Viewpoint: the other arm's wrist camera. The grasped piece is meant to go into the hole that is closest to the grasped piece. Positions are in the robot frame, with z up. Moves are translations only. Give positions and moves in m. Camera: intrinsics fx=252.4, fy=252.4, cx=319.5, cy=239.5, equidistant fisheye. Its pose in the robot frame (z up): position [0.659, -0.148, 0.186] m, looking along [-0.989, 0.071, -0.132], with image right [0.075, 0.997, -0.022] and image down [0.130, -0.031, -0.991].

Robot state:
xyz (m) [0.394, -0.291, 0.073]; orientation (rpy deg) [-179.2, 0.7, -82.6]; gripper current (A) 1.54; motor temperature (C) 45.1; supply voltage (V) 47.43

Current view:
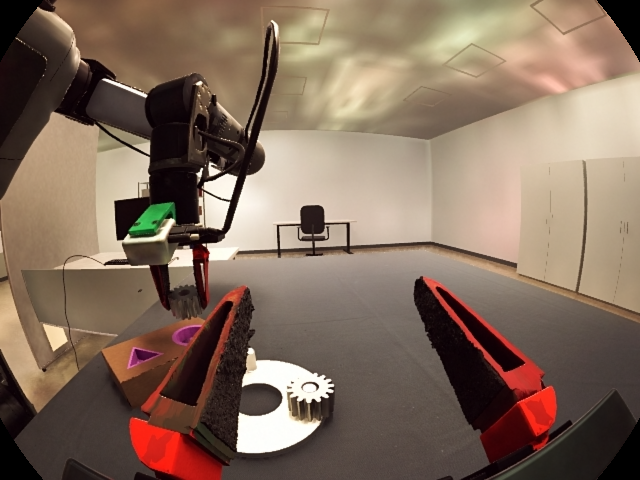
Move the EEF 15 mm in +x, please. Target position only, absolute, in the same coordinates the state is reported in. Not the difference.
[0.409, -0.291, 0.073]
